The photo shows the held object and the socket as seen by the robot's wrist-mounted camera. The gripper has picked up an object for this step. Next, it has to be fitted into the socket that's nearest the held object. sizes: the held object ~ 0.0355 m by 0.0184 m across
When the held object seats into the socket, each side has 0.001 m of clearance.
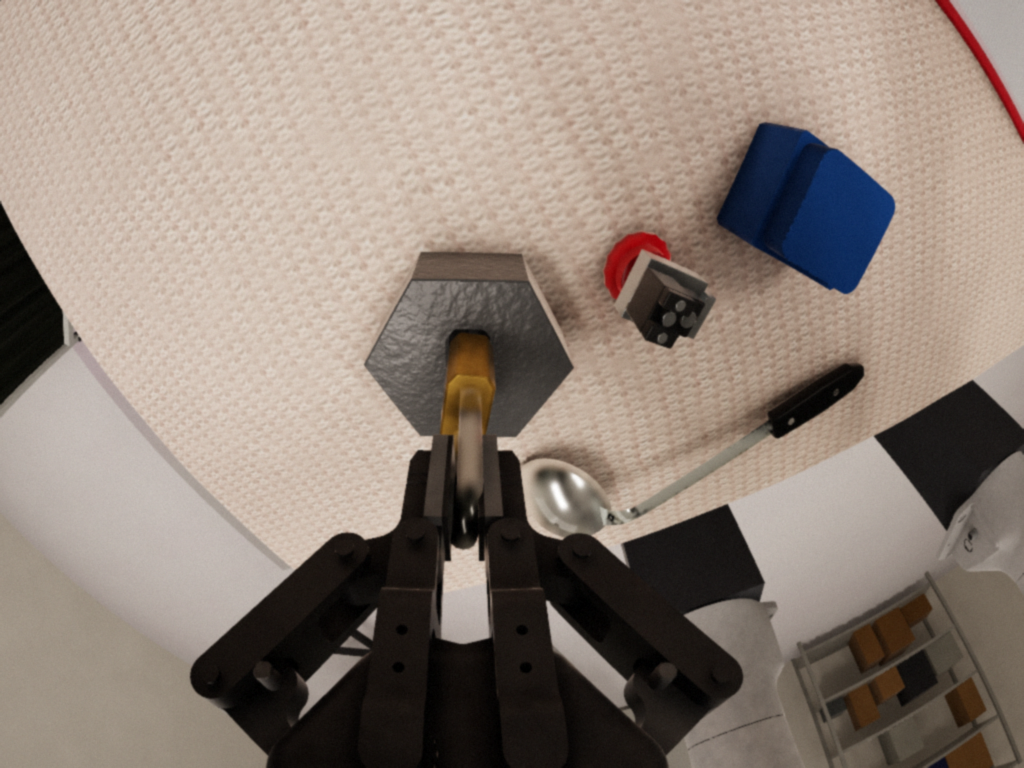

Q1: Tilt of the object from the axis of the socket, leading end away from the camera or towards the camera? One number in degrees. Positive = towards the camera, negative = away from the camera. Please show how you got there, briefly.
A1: Leading end at [467, 368]
50 mm back along its center line: [466, 446]
If it were straight, that would be at [465, 444]
The difference has a component of 1.7 px away from the camera
At about 2.13 px/mm, that's 1.7 / 2.13 = 0.8 mm
Its rear end leans asin(0.8 / 50) = 1° that way, so its leading end points towards the camera
Answer: 1

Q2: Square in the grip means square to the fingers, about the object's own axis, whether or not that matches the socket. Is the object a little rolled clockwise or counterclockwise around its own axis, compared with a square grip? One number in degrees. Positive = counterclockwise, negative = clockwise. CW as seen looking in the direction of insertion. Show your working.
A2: Across its leading end, its midline runs from [446, 365] to [488, 370]
Square in the fingers, that would run from [446, 368] to [488, 368]
So it's rolled about 8° clockwise
Answer: -8

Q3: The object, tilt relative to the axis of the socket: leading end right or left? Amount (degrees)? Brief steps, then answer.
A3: Leading end at [467, 368]
50 mm back along its center line: [466, 446]
If it were straight, that would be at [465, 444]
The difference has a component of 0.7 px right
At about 2.85 px/mm, that's 0.7 / 2.85 = 0.2 mm
Its rear end leans asin(0.2 / 50) = 0° that way
Answer: 0 deg

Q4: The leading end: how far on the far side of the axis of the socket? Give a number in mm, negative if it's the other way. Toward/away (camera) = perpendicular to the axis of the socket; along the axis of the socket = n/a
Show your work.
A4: Leading end at [467, 368], socket at [468, 366]
Gap along the axis ≈ 3.7 mm
Pushed straight in, it lands at [467, 363]
Its miss has a component of 3.0 px towards the camera
Scale that way ≈ 1.91 px/mm
Offset = 3.0 / 1.91 = 1.6 mm
Answer: -1.6

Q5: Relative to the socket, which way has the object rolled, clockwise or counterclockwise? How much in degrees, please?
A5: clockwise, 8 deg

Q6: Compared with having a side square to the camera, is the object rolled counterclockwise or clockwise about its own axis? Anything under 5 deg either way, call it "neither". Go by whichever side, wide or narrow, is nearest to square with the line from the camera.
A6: clockwise

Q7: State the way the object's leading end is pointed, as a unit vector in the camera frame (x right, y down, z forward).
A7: [-0.07, -0.57, 0.82]

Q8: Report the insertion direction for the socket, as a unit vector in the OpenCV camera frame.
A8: [-0.06, -0.56, 0.83]

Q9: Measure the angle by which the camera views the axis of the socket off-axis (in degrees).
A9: 32 deg

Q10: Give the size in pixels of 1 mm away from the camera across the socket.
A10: 1.9
